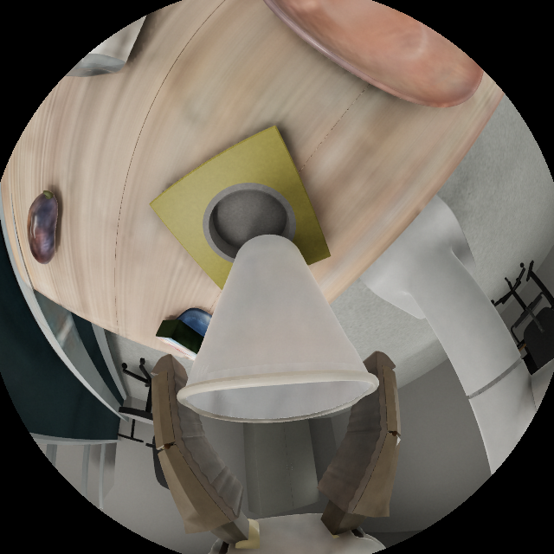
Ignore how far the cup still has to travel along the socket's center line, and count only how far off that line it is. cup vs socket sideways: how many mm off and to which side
17 mm, right
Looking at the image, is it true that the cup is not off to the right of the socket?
No
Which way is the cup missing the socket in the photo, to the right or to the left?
It's missing it to the right.
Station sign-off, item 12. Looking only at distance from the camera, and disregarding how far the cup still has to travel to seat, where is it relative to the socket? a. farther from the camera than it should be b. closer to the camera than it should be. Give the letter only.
a
